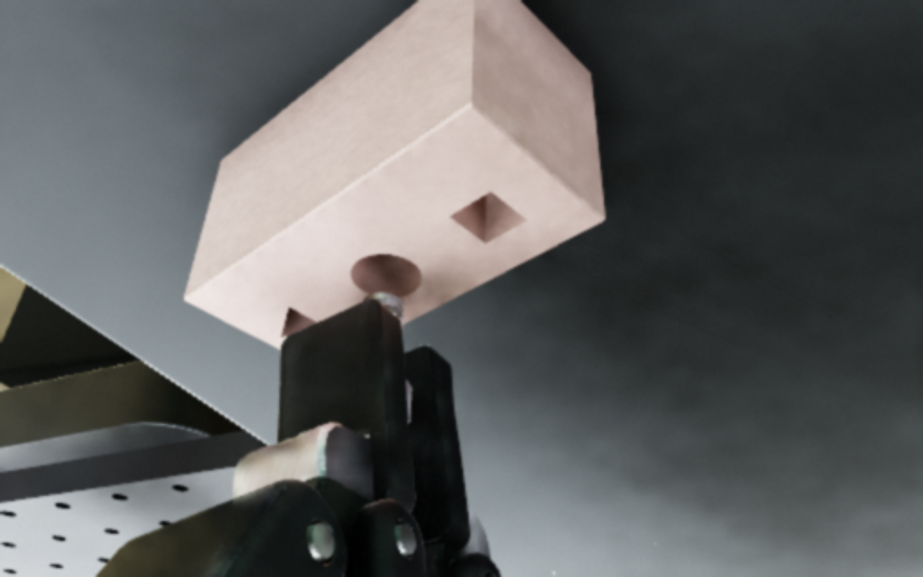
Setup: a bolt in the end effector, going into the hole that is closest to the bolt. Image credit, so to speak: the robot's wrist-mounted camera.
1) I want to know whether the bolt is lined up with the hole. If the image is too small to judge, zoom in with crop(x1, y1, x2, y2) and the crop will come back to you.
crop(260, 190, 450, 380)
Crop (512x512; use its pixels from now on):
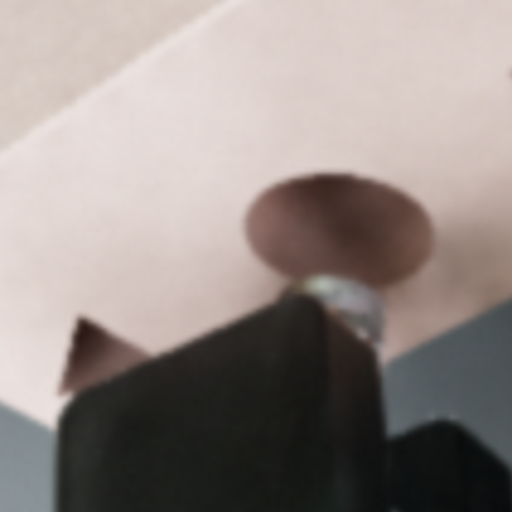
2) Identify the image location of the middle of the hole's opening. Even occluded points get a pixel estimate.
[339, 233]
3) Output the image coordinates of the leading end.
[331, 307]
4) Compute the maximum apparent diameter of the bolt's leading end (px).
112 px
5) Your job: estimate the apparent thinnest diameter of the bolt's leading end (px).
59 px
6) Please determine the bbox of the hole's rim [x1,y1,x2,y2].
[242, 173, 436, 290]
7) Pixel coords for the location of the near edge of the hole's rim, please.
[345, 173]
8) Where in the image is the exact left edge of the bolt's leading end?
[275, 302]
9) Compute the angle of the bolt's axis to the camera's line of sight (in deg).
58°
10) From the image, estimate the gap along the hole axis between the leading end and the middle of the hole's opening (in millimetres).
2 mm
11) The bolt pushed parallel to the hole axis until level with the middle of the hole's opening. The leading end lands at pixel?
[333, 288]
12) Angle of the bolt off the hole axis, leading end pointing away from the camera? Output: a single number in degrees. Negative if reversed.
-3
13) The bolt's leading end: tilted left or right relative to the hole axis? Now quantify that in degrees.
left, 1°
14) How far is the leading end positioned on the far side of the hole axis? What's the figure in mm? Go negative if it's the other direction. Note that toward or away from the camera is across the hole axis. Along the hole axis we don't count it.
6
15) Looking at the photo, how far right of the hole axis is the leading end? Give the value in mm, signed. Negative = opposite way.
0
